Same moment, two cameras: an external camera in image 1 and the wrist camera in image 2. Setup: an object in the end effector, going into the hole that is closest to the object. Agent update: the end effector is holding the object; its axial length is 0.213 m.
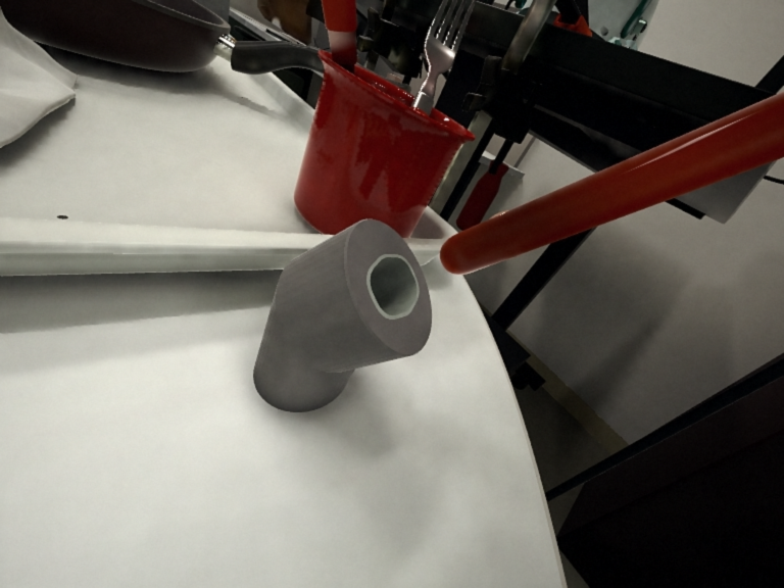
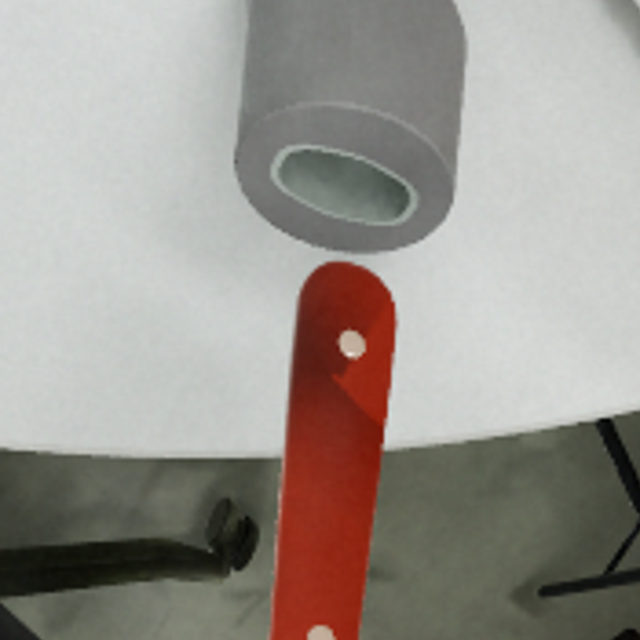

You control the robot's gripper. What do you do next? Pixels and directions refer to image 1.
Shift the object 2 mm to the near side. Then slide it straight in.
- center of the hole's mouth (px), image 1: (396, 284)
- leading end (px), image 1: (443, 260)
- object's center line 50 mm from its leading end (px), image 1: (713, 151)
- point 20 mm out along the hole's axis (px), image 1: (465, 257)
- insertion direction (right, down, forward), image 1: [-0.80, 0.30, 0.52]
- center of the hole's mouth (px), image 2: (345, 187)
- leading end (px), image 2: (351, 266)
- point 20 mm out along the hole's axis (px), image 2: (334, 299)
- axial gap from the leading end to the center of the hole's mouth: 14 mm
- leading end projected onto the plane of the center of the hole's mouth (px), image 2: (358, 187)
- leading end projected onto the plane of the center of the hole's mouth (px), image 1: (397, 278)
